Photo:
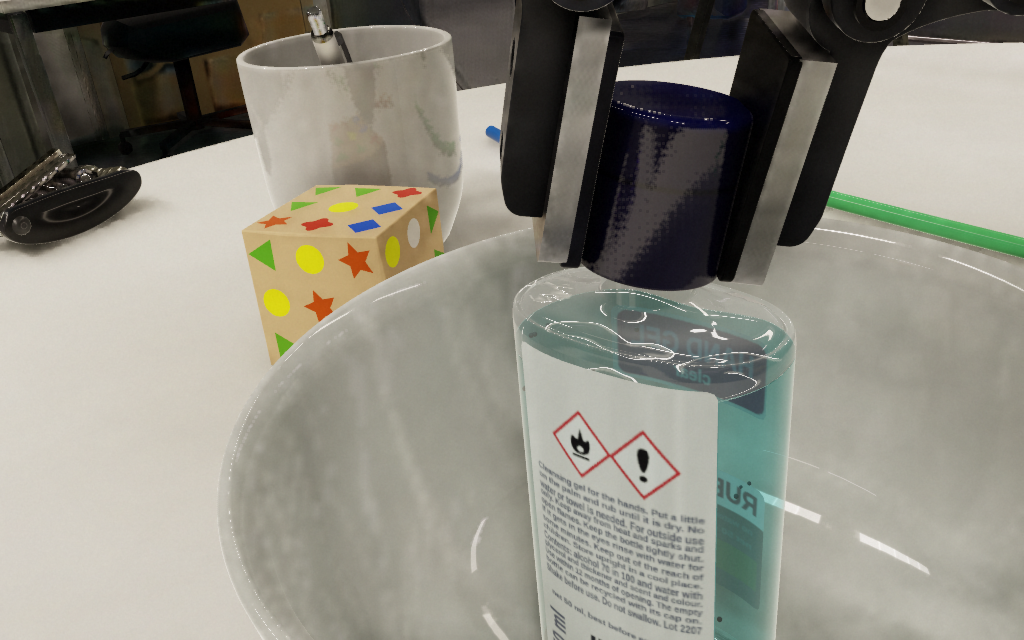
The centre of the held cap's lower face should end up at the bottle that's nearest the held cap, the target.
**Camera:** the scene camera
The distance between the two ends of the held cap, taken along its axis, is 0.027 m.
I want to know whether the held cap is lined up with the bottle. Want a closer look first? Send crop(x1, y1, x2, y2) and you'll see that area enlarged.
crop(440, 120, 800, 480)
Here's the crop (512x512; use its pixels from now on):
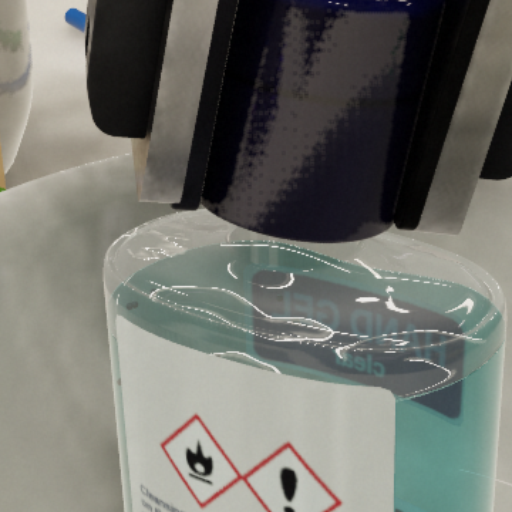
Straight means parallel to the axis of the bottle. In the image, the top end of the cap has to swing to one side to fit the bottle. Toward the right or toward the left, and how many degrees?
Toward the left, 11°
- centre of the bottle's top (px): [291, 239]
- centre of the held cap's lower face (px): [291, 199]
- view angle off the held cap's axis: 68 deg
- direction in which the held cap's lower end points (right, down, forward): [-0.10, 0.88, 0.46]
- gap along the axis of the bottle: 4.9 mm
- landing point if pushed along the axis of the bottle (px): [292, 237]
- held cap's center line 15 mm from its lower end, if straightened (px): [289, 73]
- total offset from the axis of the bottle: 0.5 mm
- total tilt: 11 deg
